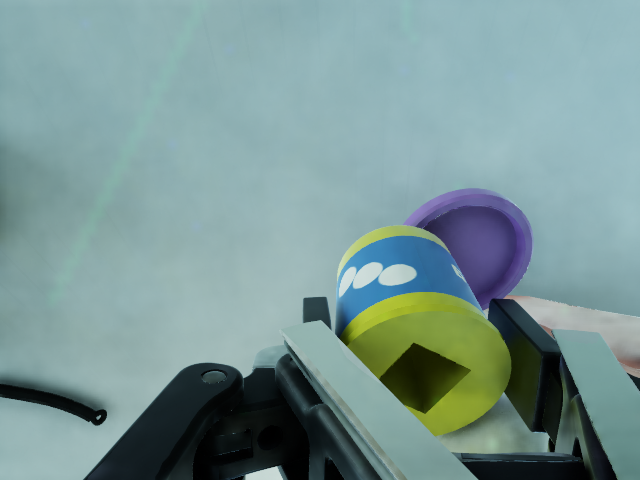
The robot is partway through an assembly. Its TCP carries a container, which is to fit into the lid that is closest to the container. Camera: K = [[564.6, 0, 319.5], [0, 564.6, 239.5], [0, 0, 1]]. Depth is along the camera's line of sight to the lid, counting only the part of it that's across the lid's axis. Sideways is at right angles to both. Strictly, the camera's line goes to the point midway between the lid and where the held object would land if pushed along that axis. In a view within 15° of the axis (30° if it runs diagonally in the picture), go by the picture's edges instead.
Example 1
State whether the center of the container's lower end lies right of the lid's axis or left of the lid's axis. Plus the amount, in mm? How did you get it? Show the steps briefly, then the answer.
Leading end at [394, 271], lid at [464, 261]
Gap along the axis ≈ 7.7 mm
Pushed straight in, it lands at [388, 260]
Its miss has a component of 65.0 px left
Scale that way ≈ 2.9 px/mm
Offset = 65.0 / 2.9 = 22.4 mm
Answer: 22.4 mm left
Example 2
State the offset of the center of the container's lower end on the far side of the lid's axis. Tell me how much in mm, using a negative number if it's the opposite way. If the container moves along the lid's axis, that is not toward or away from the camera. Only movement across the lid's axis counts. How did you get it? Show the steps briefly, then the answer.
Leading end at [394, 271], lid at [464, 261]
Gap along the axis ≈ 7.7 mm
Pushed straight in, it lands at [388, 260]
Its miss has a component of 37.6 px closer to the camera
Scale that way ≈ 2.35 px/mm
Offset = 37.6 / 2.35 = 16.0 mm
Answer: -16.0
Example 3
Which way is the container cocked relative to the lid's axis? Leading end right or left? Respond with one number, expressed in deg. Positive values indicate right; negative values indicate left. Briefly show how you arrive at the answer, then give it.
Leading end at [394, 271]
30 mm back along its center line: [408, 332]
If it were straight, that would be at [419, 327]
The difference has a component of 11.8 px left
At about 3.48 px/mm, that's 11.8 / 3.48 = 3.4 mm
Its back end leans asin(3.4 / 30) = 7° that way, so its leading end points right
Answer: 7
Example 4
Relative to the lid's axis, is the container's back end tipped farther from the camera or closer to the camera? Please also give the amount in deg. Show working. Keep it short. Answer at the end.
Leading end at [394, 271]
30 mm back along its center line: [408, 332]
If it were straight, that would be at [419, 327]
The difference has a component of 0.7 px farther from the camera
At about 2.7 px/mm, that's 0.7 / 2.7 = 0.3 mm
Its back end leans asin(0.3 / 30) = 1° that way, so its leading end points closer to the camera
Answer: 1° farther
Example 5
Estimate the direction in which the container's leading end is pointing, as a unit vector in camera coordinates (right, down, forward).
[-0.03, -0.54, 0.84]
